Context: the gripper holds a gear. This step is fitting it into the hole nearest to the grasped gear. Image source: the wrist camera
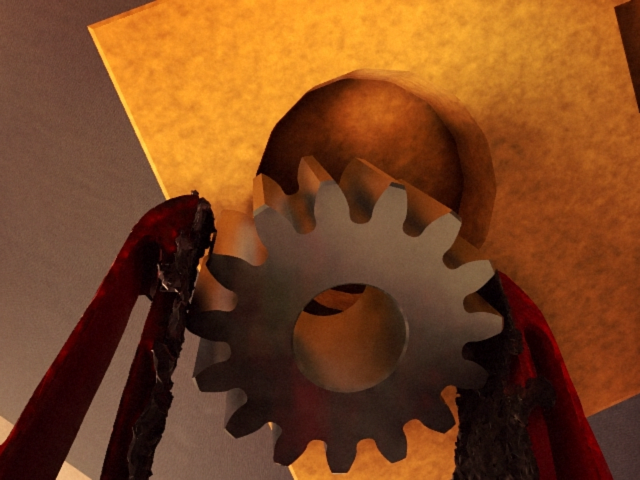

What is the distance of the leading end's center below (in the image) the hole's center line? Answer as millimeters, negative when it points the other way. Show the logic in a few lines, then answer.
Leading end at (325, 275), hole at (379, 196)
Gap along the axis ≈ 3.7 mm
Pushed straight in, it lands at (322, 270)
Its miss has a component of 72.5 px down in the image
Scale that way ≈ 5.41 px/mm
Offset = 72.5 / 5.41 = 13.4 mm
So: 13.4

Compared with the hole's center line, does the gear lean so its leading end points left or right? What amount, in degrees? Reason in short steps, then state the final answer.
Leading end at (325, 275)
20 mm back along its center line: (344, 322)
If it were straight, that would be at (347, 309)
The difference has a component of 3.2 px left
At about 6.99 px/mm, that's 3.2 / 6.99 = 0.5 mm
Its rear end leans asin(0.5 / 20) = 1° that way, so its leading end points right
So: 1° right
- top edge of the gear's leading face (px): (327, 154)
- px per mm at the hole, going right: 5.4
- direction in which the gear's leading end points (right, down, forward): [-0.12, -0.27, 0.96]
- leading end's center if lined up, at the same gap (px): (384, 198)
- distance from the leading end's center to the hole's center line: 17.0 mm
